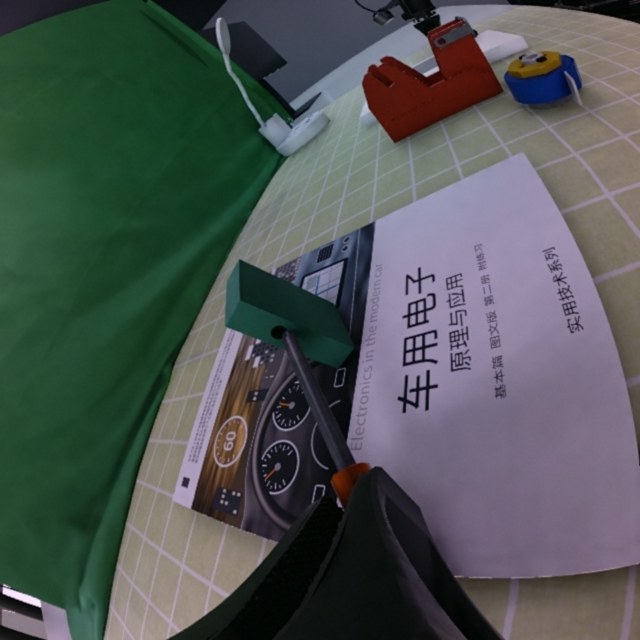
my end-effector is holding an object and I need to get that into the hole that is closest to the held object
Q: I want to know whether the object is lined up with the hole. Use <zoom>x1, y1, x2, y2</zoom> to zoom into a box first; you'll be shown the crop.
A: <zoom>230, 290, 330, 390</zoom>
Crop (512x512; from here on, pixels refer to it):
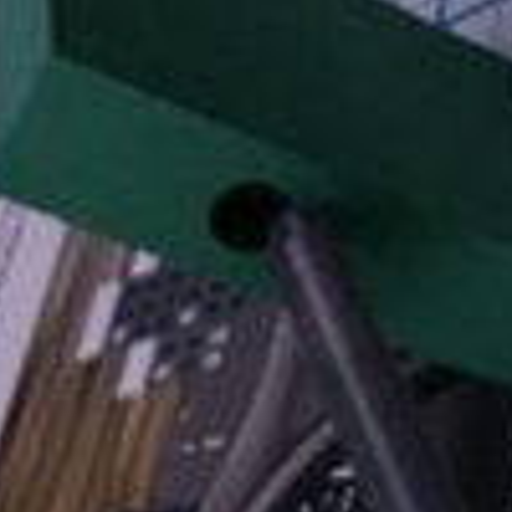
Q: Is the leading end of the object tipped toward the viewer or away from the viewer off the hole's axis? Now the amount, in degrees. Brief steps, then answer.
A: Leading end at (291, 226)
20 mm back along its center line: (378, 423)
If it were straight, that would be at (332, 398)
The difference has a component of 40.0 px away from the viewer
At about 10.33 px/mm, that's 40.0 / 10.33 = 3.9 mm
Its rear end leans asin(3.9 / 20) = 11° that way, so its leading end points toward the viewer
Answer: 11 degrees toward
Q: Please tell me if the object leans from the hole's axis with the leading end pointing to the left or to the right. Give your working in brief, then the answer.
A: Leading end at (291, 226)
20 mm back along its center line: (378, 423)
If it were straight, that would be at (332, 398)
The difference has a component of 40.3 px to the right
At about 14.38 px/mm, that's 40.3 / 14.38 = 2.8 mm
Its rear end leans asin(2.8 / 20) = 8° that way, so its leading end points to the left
Answer: Left
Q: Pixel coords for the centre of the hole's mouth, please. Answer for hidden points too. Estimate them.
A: (251, 217)
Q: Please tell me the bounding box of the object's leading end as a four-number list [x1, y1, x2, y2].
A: [262, 203, 320, 248]
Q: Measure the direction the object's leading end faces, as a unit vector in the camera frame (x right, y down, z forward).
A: [-0.37, -0.67, 0.65]
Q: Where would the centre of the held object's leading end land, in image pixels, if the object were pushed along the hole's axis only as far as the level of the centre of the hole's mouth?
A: (287, 210)
